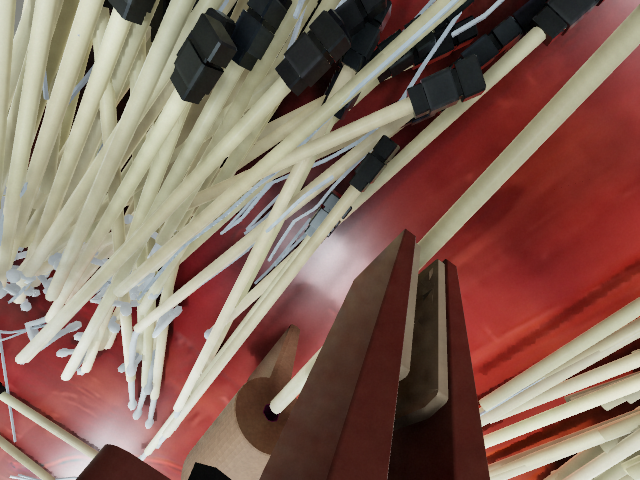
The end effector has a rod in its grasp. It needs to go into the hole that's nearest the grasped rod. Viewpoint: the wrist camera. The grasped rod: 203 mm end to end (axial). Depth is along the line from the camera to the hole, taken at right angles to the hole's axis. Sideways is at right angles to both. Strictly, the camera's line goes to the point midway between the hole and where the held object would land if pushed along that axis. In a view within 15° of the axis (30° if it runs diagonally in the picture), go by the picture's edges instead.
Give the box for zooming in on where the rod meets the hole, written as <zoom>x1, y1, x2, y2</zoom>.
<zoom>210, 340, 310, 440</zoom>
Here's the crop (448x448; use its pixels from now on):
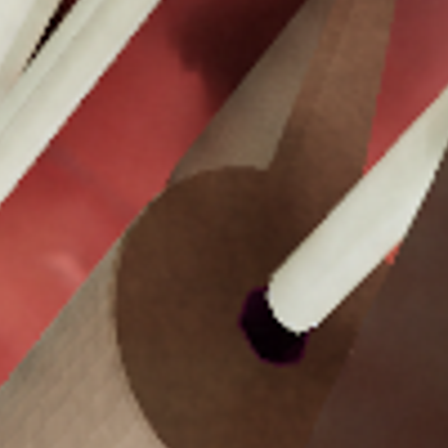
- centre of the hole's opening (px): (274, 325)
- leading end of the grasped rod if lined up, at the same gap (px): (315, 280)
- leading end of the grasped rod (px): (295, 300)
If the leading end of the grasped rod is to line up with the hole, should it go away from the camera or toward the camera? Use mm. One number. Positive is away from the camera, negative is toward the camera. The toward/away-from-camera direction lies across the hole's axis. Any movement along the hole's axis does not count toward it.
3
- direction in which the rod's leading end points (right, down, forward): [-0.56, 0.74, 0.38]
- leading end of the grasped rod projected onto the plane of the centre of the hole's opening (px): (254, 345)
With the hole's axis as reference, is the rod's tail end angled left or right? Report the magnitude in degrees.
right, 1°
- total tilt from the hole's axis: 1°
